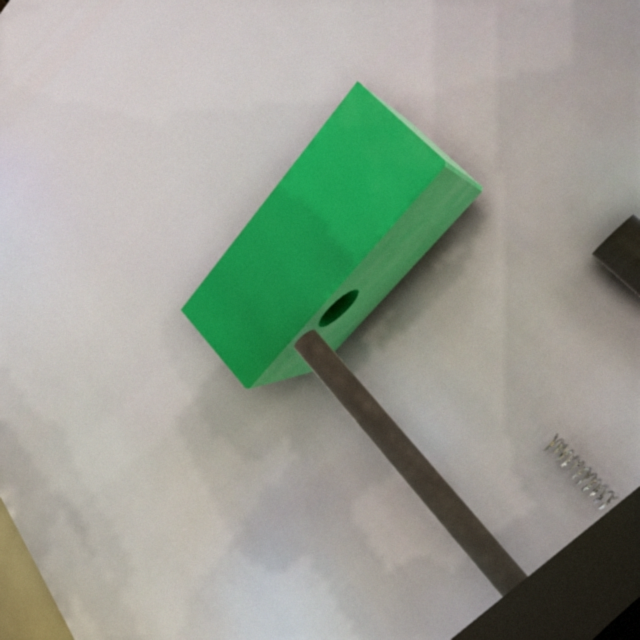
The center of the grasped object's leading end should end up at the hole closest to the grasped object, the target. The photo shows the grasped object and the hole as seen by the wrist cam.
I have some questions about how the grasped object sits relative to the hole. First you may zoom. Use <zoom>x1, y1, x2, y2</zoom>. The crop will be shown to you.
<zoom>110, 190, 470, 550</zoom>
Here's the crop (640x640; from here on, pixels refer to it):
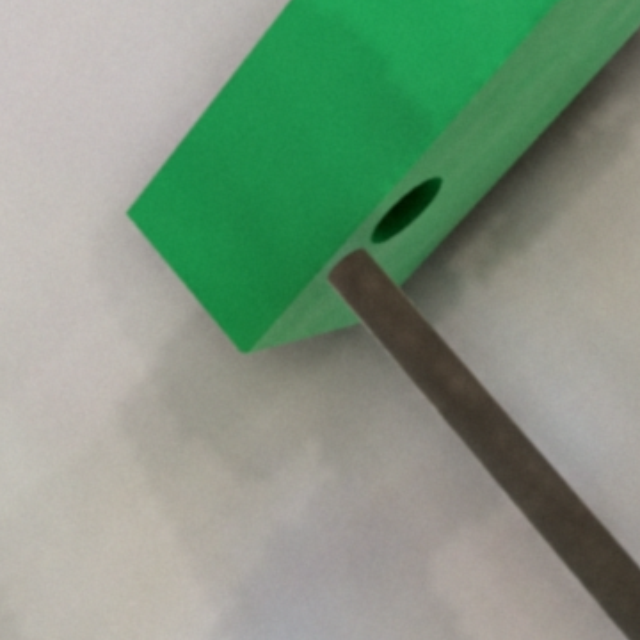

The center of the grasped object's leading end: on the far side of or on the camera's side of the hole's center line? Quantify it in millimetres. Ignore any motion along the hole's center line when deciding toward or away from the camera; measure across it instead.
Camera's side, 21.5 mm

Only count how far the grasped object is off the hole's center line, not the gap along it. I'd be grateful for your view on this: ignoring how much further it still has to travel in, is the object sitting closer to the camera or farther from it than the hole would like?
closer

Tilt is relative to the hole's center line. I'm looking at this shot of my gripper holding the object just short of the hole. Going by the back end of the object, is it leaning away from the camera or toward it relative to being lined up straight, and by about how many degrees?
Toward the camera, 4°

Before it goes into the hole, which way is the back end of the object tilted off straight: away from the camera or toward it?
The back end is tilted 4° toward the camera.

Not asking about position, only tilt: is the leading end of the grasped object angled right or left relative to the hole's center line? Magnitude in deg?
Right, 1°
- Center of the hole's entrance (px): [406, 210]
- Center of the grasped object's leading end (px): [347, 265]
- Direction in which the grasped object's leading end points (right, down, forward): [-0.62, -0.71, 0.34]
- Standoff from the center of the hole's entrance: 6.1 mm
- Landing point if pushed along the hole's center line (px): [303, 216]
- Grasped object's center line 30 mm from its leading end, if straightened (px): [586, 534]
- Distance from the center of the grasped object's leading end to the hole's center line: 22.8 mm
